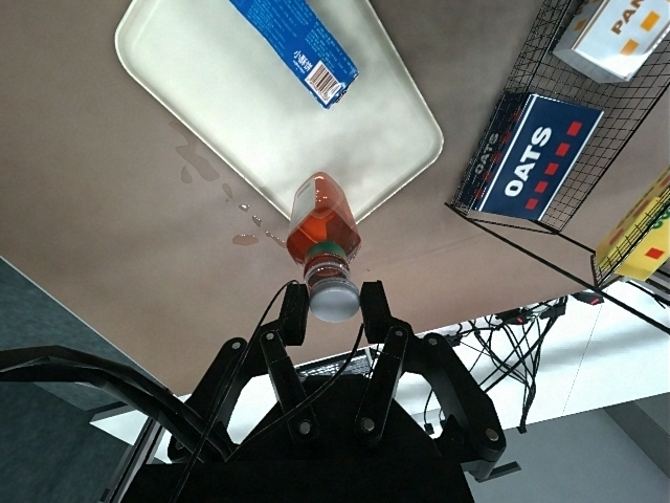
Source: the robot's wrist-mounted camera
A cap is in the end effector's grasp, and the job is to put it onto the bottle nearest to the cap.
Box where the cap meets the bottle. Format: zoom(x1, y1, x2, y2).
zoom(280, 240, 390, 350)
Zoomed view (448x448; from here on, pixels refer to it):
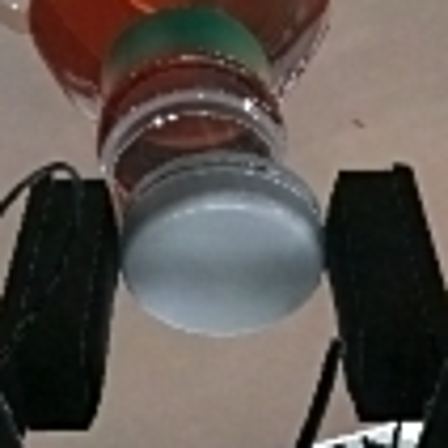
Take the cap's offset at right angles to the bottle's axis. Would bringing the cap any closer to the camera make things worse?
Yes
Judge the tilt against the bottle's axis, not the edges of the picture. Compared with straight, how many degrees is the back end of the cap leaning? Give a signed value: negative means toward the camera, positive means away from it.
+4°
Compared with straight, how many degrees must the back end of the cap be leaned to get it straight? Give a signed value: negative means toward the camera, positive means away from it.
-4°
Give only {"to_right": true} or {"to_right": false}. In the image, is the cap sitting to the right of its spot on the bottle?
{"to_right": true}
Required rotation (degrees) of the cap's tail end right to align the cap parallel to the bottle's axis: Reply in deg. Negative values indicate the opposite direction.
+4
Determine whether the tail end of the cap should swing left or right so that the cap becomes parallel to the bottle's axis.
right
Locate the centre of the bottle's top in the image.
[197, 215]
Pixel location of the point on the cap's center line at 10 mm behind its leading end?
[222, 265]
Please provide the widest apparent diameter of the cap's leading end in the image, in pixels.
202 px
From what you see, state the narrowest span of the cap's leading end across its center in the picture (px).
144 px
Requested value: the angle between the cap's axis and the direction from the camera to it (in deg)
46°
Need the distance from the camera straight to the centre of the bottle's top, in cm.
20.4 cm
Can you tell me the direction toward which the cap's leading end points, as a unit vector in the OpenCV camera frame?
[-0.01, -0.58, 0.81]
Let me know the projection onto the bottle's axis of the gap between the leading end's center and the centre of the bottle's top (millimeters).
6.0 mm
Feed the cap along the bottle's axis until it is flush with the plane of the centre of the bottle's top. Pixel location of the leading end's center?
[219, 207]
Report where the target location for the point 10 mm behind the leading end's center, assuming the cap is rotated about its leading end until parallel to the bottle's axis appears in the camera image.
[226, 263]
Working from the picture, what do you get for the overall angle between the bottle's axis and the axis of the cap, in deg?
5°
